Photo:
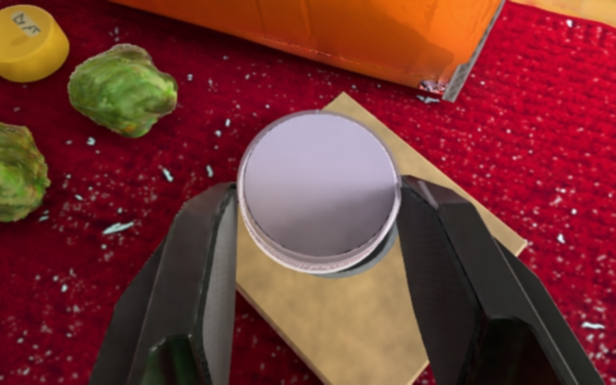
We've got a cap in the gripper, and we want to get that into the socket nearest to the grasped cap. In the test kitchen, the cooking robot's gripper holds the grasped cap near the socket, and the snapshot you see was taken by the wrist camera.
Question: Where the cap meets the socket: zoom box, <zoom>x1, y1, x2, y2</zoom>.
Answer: <zoom>190, 95, 480, 385</zoom>
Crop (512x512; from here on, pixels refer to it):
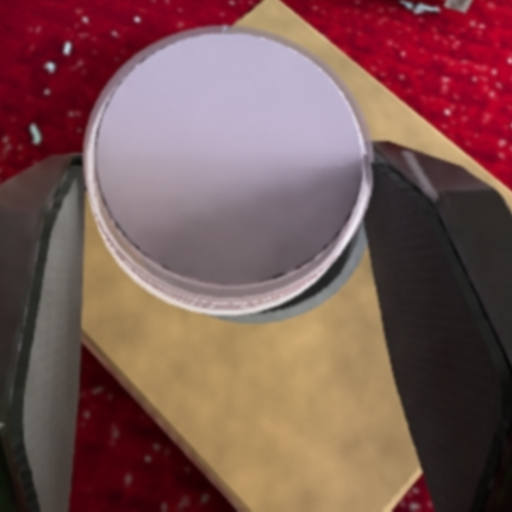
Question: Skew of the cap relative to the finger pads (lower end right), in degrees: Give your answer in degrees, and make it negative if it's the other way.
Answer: 0.0
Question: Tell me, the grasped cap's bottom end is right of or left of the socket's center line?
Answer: left
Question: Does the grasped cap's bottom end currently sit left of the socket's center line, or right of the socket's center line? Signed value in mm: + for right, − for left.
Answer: -5
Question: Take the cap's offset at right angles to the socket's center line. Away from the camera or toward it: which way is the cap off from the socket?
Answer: toward
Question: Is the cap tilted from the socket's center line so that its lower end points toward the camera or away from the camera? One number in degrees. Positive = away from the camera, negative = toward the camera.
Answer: 3.1
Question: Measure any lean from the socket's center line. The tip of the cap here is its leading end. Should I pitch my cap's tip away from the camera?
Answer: No.
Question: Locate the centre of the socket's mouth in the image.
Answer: (250, 201)
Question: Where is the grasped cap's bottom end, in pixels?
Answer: (223, 184)
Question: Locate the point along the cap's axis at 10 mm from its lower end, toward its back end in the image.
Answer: (228, 160)
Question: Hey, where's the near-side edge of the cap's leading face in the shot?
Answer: (200, 314)
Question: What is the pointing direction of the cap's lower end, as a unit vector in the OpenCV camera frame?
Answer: [-0.04, 0.34, 0.94]
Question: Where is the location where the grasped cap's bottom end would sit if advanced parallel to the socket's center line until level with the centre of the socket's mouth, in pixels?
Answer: (216, 244)
